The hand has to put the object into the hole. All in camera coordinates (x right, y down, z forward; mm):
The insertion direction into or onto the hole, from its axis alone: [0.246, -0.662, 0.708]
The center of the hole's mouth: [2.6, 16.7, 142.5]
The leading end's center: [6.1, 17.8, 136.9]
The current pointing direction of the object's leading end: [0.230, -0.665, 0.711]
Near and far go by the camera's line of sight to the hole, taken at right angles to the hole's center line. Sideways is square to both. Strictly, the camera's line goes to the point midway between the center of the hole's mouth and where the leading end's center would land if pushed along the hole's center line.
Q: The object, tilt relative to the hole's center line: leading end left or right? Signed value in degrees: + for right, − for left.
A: -1
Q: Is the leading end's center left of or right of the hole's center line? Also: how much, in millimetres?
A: 4.0 mm right
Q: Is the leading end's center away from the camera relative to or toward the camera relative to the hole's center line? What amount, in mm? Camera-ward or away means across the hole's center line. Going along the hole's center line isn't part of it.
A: 3.7 mm toward
